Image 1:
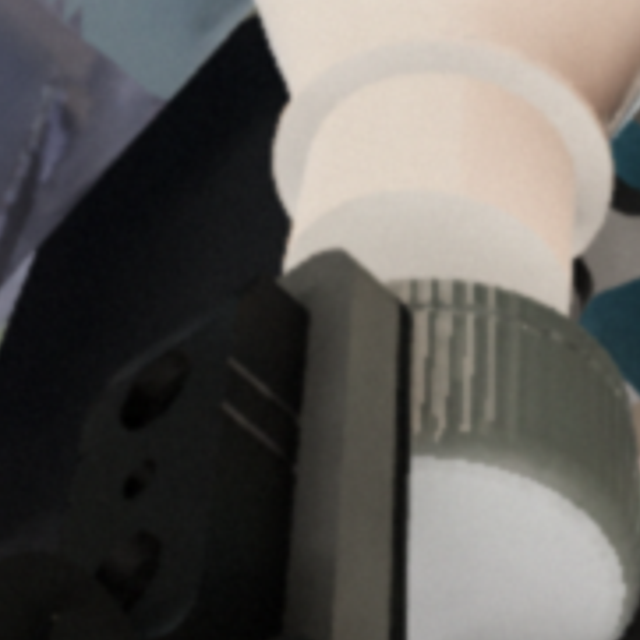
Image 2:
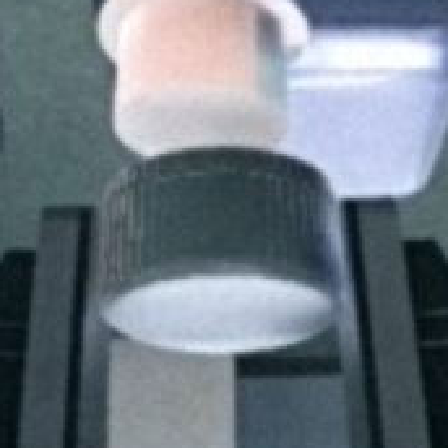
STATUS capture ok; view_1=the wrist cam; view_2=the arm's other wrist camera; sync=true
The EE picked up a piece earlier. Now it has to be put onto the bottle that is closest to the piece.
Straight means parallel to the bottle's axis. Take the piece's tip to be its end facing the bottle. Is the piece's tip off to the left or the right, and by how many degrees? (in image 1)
The left, 3°
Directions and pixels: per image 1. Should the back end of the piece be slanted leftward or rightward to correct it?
It should be slanted leftward.
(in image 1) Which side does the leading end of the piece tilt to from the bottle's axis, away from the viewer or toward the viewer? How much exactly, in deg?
Away, 1°
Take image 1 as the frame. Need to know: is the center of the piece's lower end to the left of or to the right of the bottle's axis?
Right
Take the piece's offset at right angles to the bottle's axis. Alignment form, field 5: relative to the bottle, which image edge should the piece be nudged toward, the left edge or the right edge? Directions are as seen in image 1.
Left edge
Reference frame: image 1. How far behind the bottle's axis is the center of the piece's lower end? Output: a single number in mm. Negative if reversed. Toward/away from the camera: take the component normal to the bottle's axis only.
1.6
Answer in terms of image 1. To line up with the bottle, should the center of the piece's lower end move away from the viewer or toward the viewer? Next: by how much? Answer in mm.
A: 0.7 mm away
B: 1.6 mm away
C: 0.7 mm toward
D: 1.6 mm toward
D
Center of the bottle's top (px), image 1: (425, 298)
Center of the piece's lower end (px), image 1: (437, 418)
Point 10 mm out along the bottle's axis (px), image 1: (412, 386)
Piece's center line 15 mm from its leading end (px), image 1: (427, 569)
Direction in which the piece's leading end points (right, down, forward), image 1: [0.01, -0.54, 0.84]
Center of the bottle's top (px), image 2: (201, 129)
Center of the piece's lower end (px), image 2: (220, 201)
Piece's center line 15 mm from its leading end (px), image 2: (222, 303)
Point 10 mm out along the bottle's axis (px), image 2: (200, 192)
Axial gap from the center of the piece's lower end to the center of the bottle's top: 11.6 mm
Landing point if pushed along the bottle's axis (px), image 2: (220, 127)
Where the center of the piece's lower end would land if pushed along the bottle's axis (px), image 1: (450, 314)
